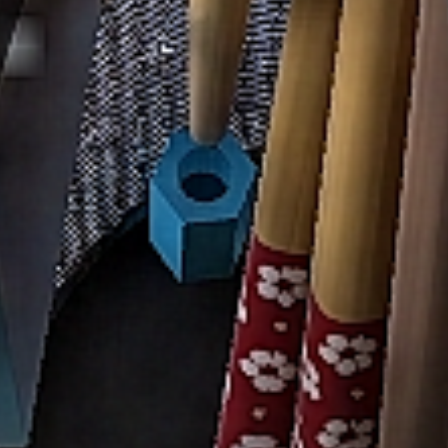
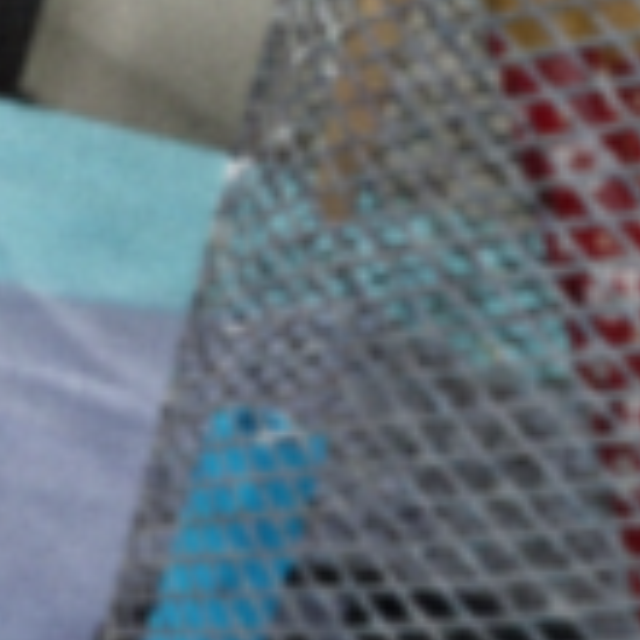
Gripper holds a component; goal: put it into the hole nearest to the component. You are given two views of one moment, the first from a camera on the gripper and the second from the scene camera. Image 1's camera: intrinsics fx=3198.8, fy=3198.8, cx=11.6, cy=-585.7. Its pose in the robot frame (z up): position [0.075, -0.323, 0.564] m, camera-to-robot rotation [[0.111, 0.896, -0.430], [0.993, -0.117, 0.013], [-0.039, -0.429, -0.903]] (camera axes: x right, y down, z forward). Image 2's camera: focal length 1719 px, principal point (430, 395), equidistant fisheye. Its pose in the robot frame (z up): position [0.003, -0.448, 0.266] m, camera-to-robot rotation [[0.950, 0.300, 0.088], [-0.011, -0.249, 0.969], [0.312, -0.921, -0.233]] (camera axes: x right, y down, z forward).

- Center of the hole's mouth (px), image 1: (204, 174)
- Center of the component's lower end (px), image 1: (208, 130)
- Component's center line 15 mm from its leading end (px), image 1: (212, 84)
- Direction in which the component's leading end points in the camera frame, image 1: [0.03, 0.49, 0.87]
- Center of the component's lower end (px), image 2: (329, 224)
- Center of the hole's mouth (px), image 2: (270, 428)
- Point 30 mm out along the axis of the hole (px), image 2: (379, 89)
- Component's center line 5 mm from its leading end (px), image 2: (343, 165)
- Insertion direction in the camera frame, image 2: [-0.31, 0.92, 0.23]
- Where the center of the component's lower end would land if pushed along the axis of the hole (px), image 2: (265, 426)
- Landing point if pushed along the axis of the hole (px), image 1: (205, 169)

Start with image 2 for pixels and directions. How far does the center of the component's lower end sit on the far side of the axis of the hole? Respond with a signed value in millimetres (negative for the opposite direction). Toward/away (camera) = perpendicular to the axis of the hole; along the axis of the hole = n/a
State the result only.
0.1

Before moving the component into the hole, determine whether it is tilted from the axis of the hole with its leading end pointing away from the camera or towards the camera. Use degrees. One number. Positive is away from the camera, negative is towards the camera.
-1

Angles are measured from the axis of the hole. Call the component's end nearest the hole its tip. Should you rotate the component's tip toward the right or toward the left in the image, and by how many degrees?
Toward the left, 4°

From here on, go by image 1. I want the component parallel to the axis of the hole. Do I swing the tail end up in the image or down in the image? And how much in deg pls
4° down
